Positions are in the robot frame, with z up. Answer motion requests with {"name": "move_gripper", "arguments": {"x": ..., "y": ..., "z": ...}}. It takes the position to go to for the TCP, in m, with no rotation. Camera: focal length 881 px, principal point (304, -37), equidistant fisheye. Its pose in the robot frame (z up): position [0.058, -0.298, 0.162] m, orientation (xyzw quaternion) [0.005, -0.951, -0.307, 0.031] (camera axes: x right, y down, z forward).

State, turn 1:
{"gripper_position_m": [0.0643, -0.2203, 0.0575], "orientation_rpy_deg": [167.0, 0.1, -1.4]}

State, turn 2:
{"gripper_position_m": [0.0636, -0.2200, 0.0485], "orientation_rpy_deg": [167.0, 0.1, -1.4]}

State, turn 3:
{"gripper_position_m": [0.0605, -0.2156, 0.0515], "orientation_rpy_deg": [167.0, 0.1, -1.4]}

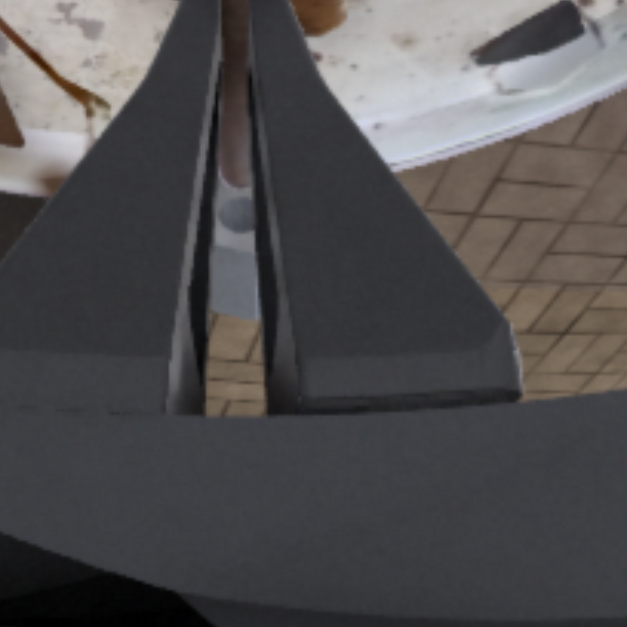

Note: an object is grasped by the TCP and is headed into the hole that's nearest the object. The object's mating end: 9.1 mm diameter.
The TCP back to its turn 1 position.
{"name": "move_gripper", "arguments": {"x": 0.0643, "y": -0.2203, "z": 0.0575}}
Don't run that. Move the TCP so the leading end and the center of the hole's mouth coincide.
{"name": "move_gripper", "arguments": {"x": 0.0604, "y": -0.2017, "z": 0.0518}}
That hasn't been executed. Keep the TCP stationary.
{"name": "move_gripper", "arguments": {"x": 0.0605, "y": -0.2156, "z": 0.0515}}
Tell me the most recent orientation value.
[167.0, 0.1, -1.4]
